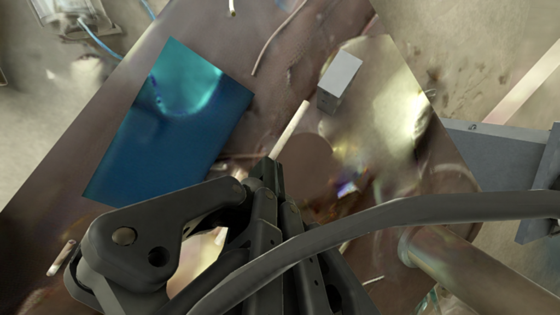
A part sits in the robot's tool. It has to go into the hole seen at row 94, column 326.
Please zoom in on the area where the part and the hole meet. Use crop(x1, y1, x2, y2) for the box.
crop(240, 40, 340, 140)
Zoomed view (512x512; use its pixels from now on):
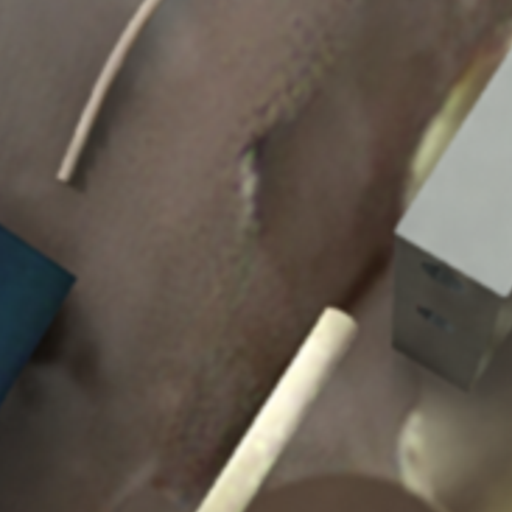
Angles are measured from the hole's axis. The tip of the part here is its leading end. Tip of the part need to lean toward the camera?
Yes
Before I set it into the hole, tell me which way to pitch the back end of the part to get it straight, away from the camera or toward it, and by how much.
Away from the camera by 9°
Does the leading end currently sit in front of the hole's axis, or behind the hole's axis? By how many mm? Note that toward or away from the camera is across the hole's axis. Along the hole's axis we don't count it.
In front, 5.4 mm
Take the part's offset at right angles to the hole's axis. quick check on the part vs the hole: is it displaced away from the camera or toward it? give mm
toward the camera, 5.4 mm
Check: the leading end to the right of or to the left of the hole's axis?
Left
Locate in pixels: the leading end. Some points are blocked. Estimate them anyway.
(342, 320)
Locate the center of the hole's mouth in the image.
(443, 277)
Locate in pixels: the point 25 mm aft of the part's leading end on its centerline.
(249, 466)
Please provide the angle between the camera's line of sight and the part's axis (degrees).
71 degrees
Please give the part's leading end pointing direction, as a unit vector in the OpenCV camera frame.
[0.53, -0.84, 0.07]
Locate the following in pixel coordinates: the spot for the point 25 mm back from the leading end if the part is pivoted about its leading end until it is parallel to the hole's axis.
(247, 468)
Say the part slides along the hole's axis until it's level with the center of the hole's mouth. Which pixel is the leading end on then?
(397, 235)
